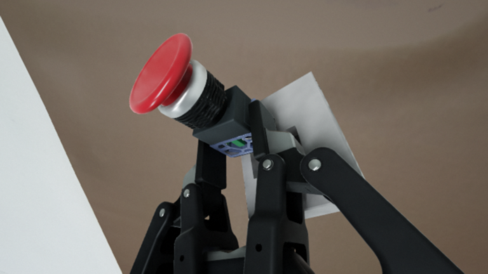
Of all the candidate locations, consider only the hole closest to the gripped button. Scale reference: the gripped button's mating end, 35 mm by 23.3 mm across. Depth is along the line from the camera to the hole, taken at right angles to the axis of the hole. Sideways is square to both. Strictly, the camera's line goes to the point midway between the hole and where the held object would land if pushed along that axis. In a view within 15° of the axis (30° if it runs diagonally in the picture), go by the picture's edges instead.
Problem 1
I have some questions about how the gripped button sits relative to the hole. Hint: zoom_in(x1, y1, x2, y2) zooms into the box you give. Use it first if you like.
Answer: zoom_in(100, 0, 370, 270)
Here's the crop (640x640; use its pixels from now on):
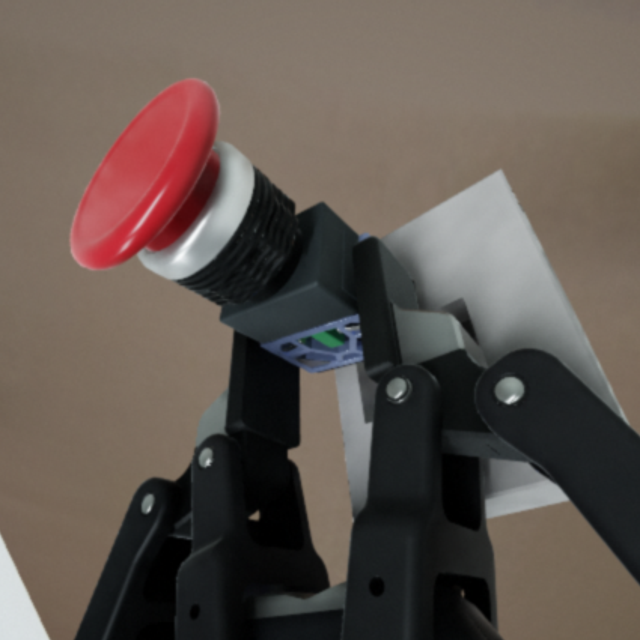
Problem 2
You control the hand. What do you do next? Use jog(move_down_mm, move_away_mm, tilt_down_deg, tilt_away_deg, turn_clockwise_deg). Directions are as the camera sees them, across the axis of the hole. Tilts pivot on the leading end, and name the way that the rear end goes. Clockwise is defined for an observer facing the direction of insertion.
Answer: jog(-0.4, -19.9, 0, 0, -10)
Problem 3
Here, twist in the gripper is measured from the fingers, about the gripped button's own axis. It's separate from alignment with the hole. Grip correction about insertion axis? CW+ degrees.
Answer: -9°
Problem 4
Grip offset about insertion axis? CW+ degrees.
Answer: +9°
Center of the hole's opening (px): (413, 361)
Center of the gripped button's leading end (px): (365, 329)
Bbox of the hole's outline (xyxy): [353, 296, 490, 424]
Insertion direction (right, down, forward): [0.59, 0.39, 0.71]
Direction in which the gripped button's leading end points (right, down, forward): [0.59, 0.39, 0.71]
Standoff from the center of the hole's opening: 1.4 mm
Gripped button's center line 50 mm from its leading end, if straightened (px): (240, 243)
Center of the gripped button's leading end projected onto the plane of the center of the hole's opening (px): (367, 330)
